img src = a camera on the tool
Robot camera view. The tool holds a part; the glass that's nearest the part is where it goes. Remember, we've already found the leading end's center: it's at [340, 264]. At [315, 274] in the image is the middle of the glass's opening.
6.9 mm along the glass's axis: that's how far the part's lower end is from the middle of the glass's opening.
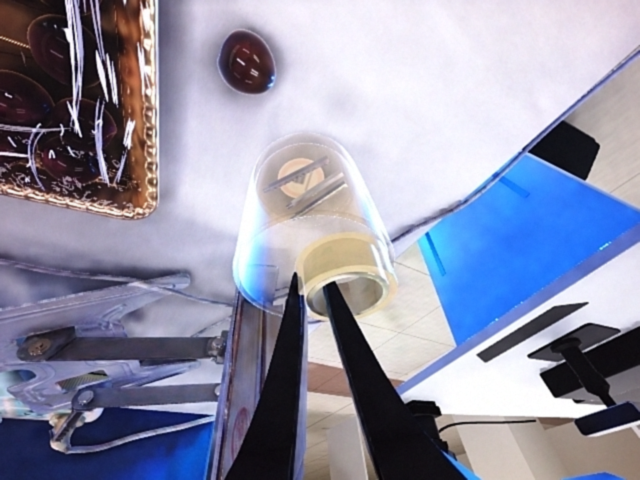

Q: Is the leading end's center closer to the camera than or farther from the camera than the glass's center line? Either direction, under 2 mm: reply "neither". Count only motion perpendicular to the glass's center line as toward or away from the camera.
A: Closer
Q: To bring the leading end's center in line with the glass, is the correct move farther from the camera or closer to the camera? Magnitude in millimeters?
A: Farther, 12.5 mm
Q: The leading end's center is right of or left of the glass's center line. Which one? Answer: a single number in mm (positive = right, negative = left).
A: 12.4
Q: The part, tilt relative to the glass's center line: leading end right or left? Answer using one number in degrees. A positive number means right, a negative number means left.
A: -1
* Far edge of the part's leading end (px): [343, 289]
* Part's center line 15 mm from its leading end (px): [346, 292]
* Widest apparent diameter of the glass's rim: 151 px
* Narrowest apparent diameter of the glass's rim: 98 px
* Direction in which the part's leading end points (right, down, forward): [-0.12, -0.72, 0.69]
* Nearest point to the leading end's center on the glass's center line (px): [316, 285]
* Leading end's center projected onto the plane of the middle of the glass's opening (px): [338, 253]
